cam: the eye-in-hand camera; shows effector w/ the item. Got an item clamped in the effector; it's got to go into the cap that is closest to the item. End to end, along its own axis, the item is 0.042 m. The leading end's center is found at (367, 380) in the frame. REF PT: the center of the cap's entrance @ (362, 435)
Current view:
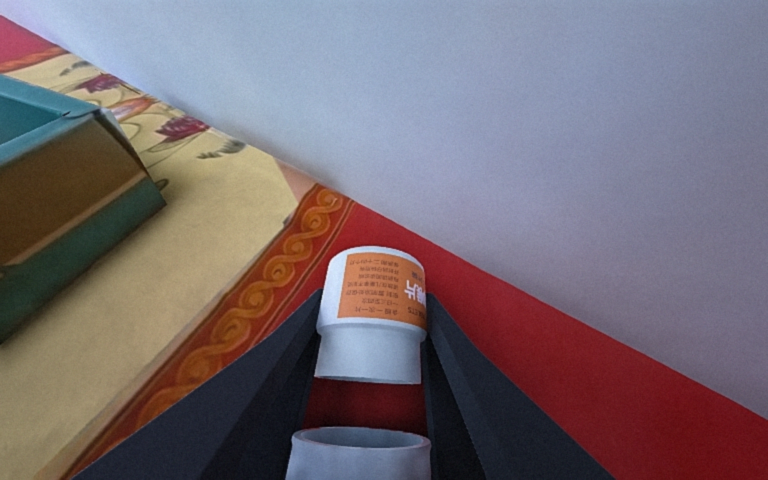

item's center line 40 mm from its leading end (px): (376, 272)
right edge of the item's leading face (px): (420, 383)
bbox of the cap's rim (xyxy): [300, 427, 423, 448]
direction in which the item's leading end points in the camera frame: [-0.05, 0.84, -0.55]
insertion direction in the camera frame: [-0.05, 0.84, -0.55]
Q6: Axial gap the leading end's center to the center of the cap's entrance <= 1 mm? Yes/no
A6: no
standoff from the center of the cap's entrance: 15 mm
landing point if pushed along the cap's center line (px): (363, 436)
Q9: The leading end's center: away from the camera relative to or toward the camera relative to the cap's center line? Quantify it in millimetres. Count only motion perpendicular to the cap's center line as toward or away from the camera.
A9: toward, 2 mm
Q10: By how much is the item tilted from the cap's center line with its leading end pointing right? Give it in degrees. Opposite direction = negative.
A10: 0
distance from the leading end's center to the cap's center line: 2 mm
